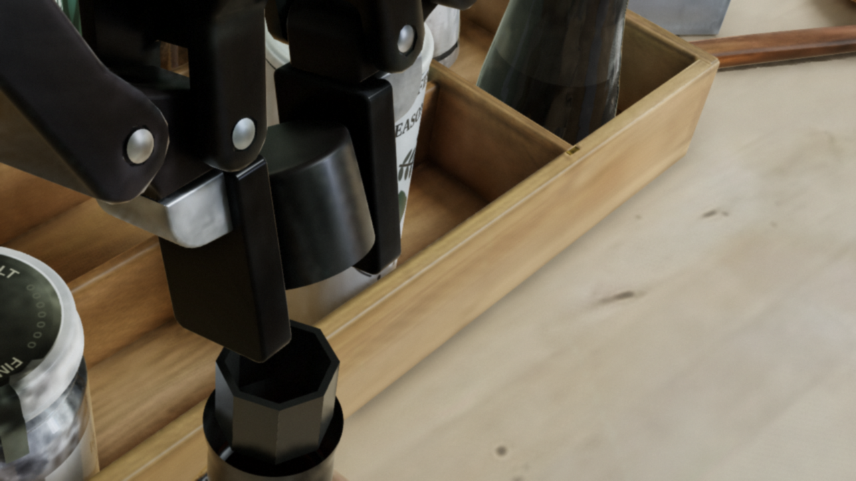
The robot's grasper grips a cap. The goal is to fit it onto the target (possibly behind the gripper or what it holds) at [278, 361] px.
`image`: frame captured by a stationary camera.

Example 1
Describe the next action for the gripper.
Tilt the cap's top 20.2 degrees right and 19.7 degrees closer to the camera, pivoting on its bottom. Shift the cap 2.9 mm left and 12.4 mm closer to the camera. Then push it straight on.
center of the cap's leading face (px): (303, 254)
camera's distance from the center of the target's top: 20.5 cm
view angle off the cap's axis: 66.5 degrees
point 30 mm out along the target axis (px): (287, 239)
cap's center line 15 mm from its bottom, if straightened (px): (309, 190)
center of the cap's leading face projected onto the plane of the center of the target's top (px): (298, 310)
